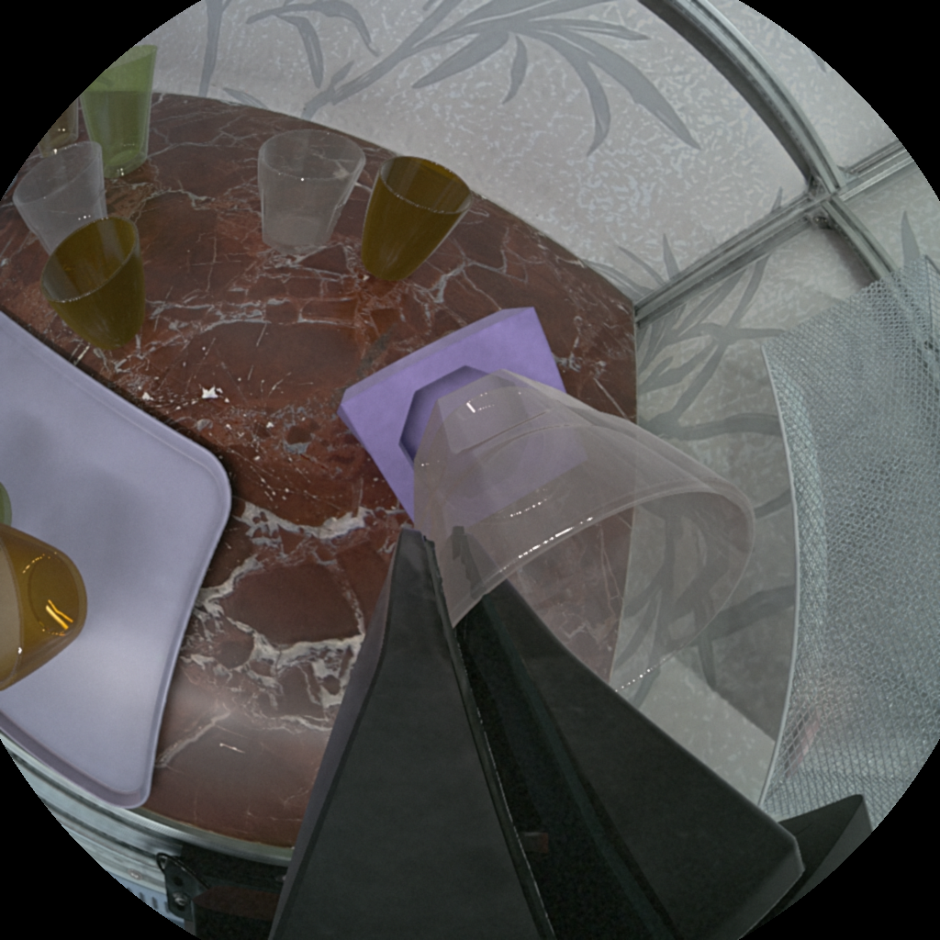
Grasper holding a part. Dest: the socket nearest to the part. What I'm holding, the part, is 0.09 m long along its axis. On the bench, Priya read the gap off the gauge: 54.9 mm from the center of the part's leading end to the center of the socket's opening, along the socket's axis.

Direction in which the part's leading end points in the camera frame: [-0.23, -0.51, 0.83]
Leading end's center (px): [497, 449]
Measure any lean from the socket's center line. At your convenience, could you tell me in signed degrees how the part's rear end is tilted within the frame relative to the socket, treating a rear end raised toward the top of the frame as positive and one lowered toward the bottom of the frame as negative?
-9°
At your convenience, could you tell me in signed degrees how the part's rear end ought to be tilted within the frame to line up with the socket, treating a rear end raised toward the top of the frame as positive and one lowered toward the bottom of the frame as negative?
+9°
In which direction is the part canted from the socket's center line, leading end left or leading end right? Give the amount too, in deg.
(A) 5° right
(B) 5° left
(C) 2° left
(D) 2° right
D
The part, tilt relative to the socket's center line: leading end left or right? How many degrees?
2° right
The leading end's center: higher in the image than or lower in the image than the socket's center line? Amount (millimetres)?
10.5 mm higher
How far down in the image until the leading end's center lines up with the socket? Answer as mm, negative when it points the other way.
10.5
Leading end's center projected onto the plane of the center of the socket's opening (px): [463, 416]
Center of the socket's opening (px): [468, 435]
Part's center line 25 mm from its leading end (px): [519, 483]
